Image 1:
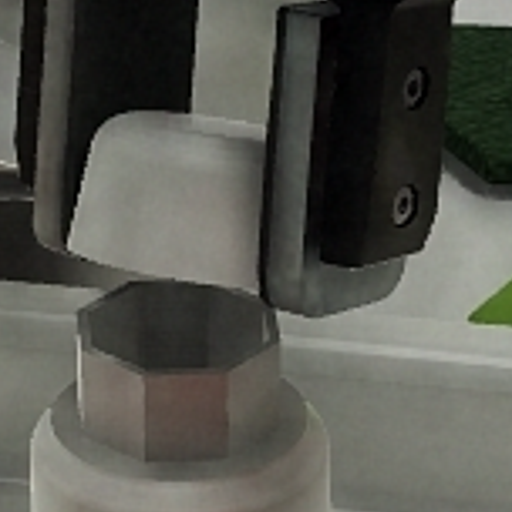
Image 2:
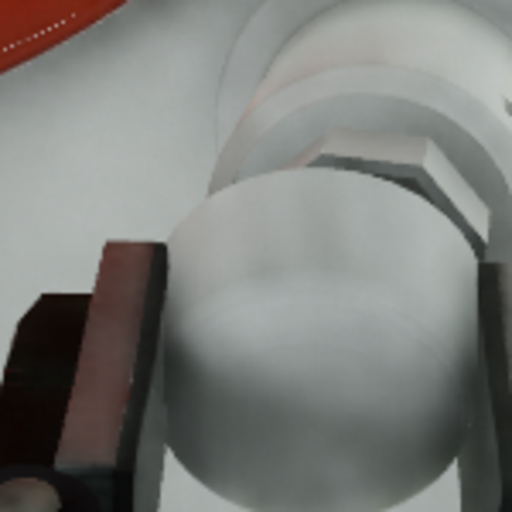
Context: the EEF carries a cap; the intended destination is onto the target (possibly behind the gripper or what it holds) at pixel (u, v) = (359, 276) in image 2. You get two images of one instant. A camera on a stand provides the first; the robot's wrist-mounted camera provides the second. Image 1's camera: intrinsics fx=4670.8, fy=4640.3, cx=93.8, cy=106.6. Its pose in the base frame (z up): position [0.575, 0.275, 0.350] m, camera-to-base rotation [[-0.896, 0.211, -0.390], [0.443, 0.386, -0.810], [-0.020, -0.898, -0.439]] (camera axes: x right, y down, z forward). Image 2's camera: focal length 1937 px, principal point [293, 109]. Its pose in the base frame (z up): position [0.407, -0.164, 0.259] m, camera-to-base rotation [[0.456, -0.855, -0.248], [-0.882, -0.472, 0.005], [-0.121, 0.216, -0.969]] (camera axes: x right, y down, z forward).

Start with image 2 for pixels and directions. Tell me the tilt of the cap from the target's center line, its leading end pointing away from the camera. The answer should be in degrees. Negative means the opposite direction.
-19.8

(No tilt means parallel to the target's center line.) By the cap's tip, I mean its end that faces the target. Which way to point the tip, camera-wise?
Away from the camera.
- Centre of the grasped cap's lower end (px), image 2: [317, 303]
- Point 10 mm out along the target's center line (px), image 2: [350, 307]
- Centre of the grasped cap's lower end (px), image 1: [196, 264]
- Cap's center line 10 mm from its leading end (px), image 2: [314, 373]
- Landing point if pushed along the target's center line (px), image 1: [197, 333]

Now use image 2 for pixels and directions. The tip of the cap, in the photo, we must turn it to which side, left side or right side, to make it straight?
right
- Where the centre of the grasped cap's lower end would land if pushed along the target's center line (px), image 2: [328, 273]
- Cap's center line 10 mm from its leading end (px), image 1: [208, 184]
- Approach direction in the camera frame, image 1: [0.02, 0.90, 0.44]
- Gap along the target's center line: 9.6 mm
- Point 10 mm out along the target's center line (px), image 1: [176, 254]
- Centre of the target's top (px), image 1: [177, 325]
